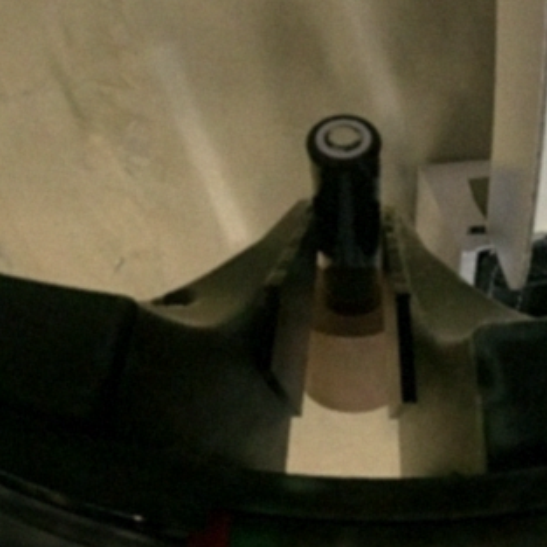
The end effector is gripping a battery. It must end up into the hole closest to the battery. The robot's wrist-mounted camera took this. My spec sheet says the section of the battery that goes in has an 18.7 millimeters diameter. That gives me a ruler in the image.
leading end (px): (350, 279)
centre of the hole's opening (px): (351, 294)
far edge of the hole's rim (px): (351, 275)
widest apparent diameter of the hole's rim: 64 px
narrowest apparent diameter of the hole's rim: 41 px
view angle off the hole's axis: 49.5°
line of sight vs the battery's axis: 30.7°
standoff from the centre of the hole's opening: 6 mm
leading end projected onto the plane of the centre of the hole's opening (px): (351, 293)
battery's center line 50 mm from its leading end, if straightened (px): (347, 142)
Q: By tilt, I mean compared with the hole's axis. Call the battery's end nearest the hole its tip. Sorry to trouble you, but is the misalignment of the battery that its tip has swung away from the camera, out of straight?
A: Yes
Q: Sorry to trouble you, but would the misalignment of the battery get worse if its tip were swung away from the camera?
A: Yes
